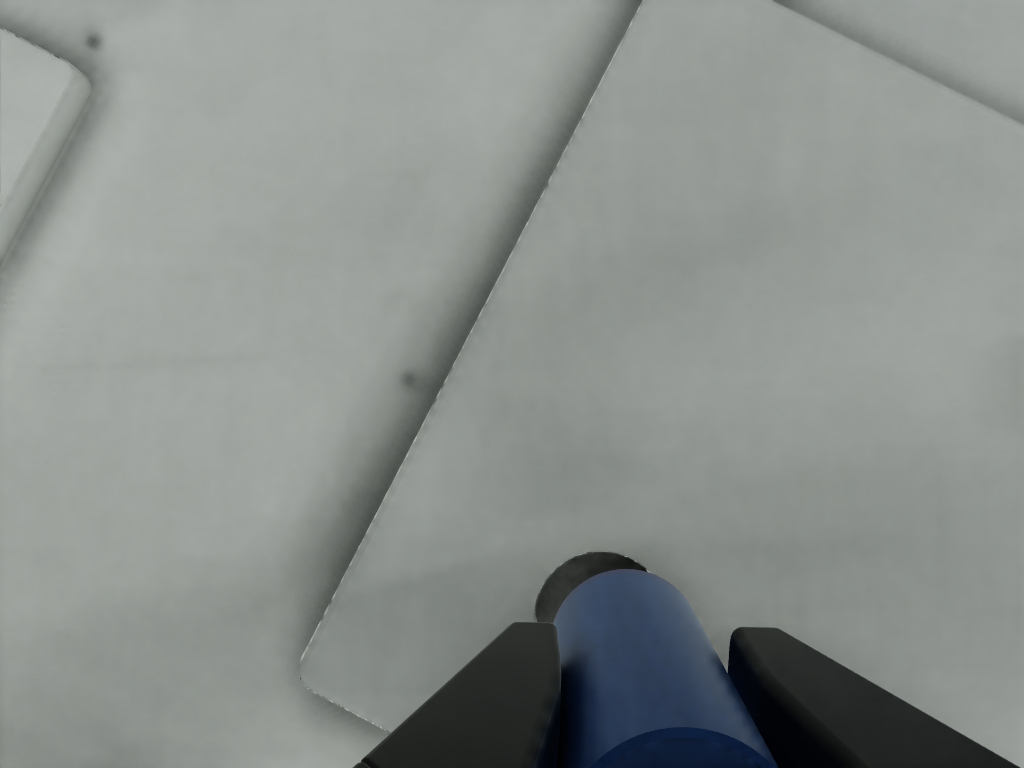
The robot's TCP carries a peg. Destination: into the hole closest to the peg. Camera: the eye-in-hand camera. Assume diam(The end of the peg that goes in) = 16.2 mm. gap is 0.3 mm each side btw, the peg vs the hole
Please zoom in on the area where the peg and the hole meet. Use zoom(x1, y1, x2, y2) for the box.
zoom(430, 428, 770, 768)
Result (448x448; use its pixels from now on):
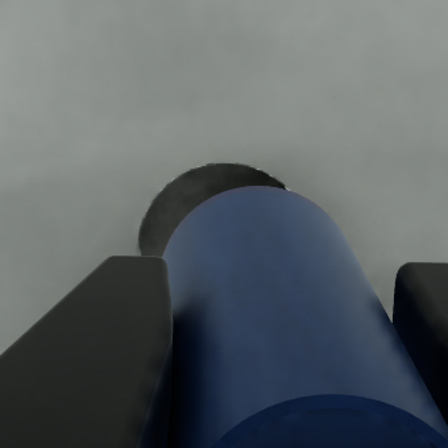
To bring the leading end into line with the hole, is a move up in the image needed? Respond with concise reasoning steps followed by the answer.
Leading end at (257, 281), hole at (225, 252)
Gap along the axis ≈ 22.3 mm
Pushed straight in, it lands at (240, 243)
Its miss has a component of 8.5 px up in the image
Scale that way ≈ 10.57 px/mm
Offset = 8.5 / 10.57 = 0.8 mm
=> No
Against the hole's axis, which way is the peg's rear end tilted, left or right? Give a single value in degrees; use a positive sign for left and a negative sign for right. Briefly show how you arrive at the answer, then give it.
Leading end at (257, 281)
30 mm back along its center line: (299, 412)
If it were straight, that would be at (292, 359)
The difference has a component of 7.7 px right
At about 16.05 px/mm, that's 7.7 / 16.05 = 0.5 mm
Its rear end leans asin(0.5 / 30) = 1° that way, so its leading end points left
=> -1
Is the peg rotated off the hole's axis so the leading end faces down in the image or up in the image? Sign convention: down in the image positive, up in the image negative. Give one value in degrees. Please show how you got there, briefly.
Leading end at (257, 281)
30 mm back along its center line: (299, 412)
If it were straight, that would be at (292, 359)
The difference has a component of 53.1 px down in the image
At about 16.22 px/mm, that's 53.1 / 16.22 = 3.3 mm
Its rear end leans asin(3.3 / 30) = 6° that way, so its leading end points up in the image
=> -6
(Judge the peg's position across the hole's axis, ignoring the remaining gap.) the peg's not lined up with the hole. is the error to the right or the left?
to the right
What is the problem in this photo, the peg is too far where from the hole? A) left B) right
B
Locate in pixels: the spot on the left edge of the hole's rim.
(136, 251)
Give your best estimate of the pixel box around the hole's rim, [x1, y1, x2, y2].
[137, 163, 313, 341]
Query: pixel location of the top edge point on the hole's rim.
(225, 162)
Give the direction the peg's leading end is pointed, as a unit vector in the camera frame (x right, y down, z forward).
[0.01, -0.06, 1.00]
